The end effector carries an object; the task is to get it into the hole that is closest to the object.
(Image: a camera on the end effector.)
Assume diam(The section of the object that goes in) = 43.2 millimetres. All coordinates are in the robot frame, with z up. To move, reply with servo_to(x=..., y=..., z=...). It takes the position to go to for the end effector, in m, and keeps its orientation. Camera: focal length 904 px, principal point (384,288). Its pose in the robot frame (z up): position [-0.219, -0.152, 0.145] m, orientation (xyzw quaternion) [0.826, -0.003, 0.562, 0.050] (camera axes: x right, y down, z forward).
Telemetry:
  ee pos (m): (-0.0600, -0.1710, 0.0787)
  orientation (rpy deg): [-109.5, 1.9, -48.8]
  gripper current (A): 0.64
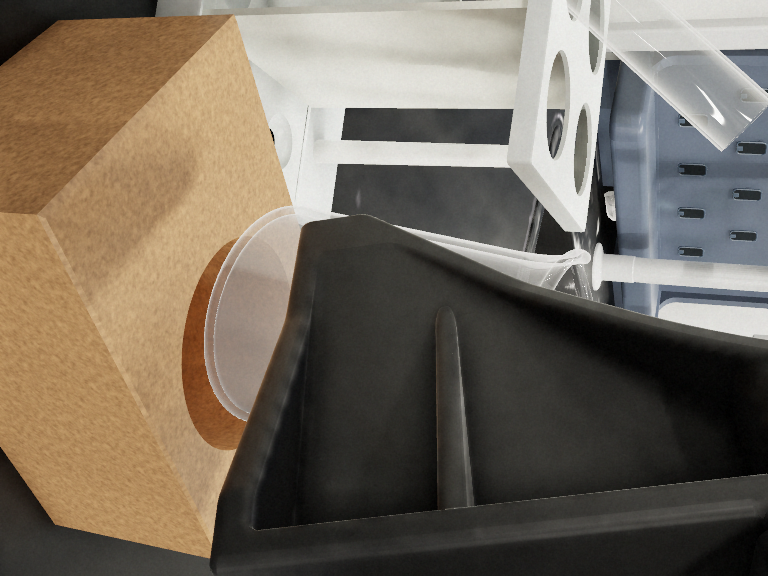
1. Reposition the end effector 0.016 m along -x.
servo_to(x=-0.0760, y=-0.1710, z=0.0787)
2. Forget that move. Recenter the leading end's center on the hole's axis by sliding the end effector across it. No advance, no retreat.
servo_to(x=-0.0561, y=-0.1786, z=0.0787)
